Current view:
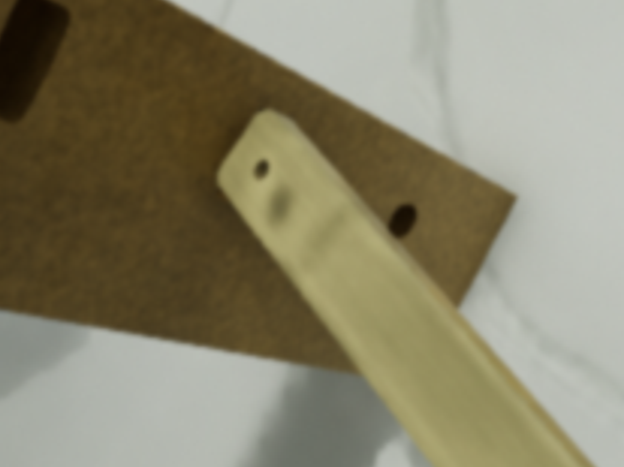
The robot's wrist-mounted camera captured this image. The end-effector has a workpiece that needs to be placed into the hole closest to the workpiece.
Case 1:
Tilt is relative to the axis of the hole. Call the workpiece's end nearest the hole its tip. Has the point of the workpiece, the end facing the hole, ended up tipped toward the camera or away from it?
Away from it
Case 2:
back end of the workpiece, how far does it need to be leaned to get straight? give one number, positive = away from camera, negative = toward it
+3°
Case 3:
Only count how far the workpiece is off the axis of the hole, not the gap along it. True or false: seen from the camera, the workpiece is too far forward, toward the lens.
True
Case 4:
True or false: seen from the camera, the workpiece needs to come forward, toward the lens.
False
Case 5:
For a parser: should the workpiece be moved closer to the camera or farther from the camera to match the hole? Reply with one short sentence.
It should be moved farther from the camera.
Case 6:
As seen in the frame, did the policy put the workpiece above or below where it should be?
Above
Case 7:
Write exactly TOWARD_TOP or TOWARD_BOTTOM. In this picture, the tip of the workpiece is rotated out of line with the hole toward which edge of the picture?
TOWARD_TOP
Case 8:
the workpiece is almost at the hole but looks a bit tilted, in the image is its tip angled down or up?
its tip is angled up.
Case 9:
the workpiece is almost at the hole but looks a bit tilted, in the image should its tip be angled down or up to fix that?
its tip should be angled down.
